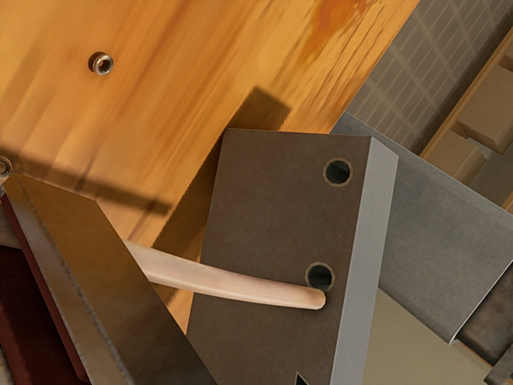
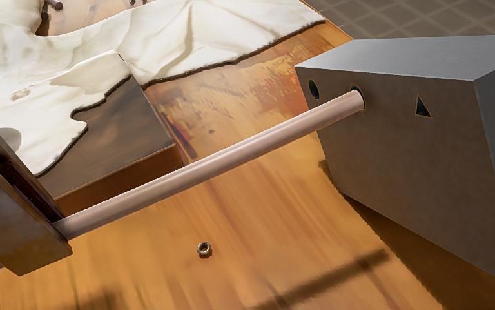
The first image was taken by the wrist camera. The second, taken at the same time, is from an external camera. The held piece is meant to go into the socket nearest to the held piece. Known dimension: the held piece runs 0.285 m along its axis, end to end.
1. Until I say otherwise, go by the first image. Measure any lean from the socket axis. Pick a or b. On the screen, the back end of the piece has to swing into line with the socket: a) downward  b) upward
a
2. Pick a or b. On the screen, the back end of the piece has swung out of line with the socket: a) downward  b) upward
b
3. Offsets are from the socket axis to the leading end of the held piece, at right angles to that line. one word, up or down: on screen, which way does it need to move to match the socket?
up
